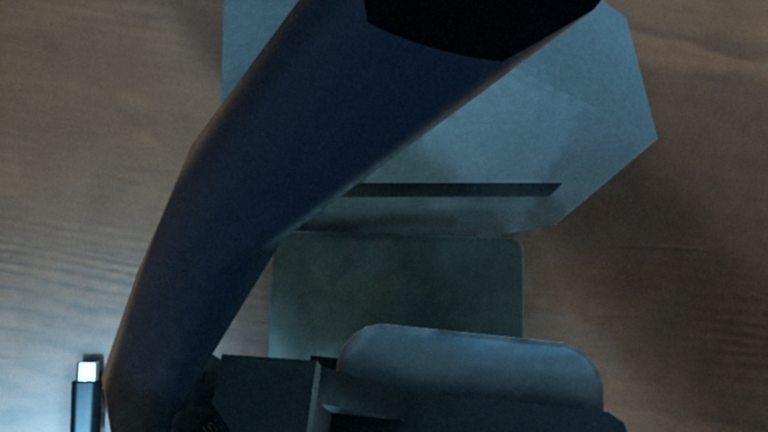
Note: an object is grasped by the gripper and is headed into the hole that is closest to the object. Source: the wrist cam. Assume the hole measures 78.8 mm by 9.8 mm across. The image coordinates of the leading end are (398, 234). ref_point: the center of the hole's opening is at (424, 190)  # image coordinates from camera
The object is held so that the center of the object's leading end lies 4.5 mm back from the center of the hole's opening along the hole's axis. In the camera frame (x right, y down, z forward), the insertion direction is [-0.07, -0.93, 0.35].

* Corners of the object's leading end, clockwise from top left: (277, 229), (519, 236), (514, 239), (282, 233)
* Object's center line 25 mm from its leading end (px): (396, 314)
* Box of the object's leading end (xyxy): [277, 229, 519, 239]
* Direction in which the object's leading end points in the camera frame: [0.03, -0.99, 0.16]
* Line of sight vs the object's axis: 83°
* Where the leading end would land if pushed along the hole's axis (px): (397, 221)
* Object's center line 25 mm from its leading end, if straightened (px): (404, 313)
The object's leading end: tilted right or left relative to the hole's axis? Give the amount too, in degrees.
Right, 6°
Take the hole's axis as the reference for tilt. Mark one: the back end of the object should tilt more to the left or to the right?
right
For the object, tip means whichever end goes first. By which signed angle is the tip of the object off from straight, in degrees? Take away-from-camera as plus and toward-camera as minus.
-11°
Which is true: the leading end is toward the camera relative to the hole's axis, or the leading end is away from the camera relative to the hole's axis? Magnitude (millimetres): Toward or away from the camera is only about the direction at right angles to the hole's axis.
Away, 23 mm
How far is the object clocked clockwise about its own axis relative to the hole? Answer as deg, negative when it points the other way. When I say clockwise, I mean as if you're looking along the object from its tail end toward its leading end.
-10
